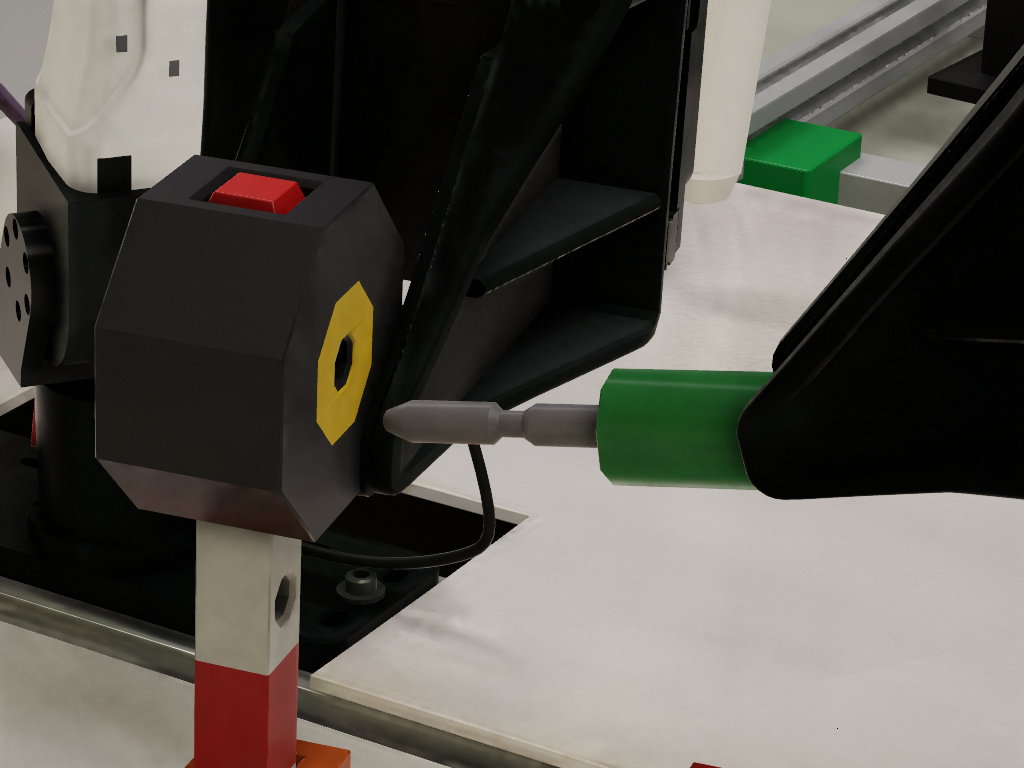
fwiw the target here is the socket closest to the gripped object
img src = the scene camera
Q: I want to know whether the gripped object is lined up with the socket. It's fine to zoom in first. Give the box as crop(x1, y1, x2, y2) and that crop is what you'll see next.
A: crop(220, 190, 590, 560)
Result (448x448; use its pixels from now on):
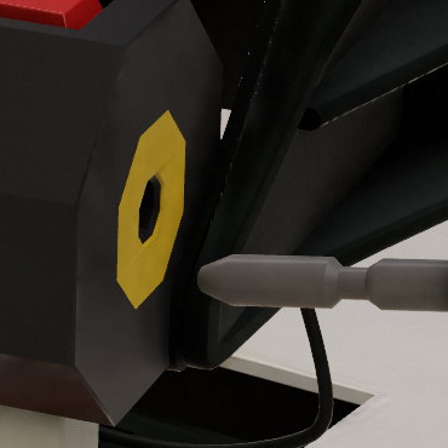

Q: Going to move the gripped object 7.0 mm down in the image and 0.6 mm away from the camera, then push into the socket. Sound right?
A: Not yet. That move goes the wrong way. Swing the gripped object's back end 8° down in the image and 3° away from the camera, pivoting on its leading end. Shift the gripped object 7.0 mm up in the image and 0.6 mm away from the camera. Then slide it straight in.
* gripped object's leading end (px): (200, 279)
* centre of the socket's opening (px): (150, 209)
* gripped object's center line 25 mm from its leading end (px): (404, 284)
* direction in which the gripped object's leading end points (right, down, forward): [-0.95, -0.02, 0.31]

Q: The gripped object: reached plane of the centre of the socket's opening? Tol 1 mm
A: no
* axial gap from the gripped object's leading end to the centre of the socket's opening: 7.7 mm
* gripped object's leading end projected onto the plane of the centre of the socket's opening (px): (138, 268)
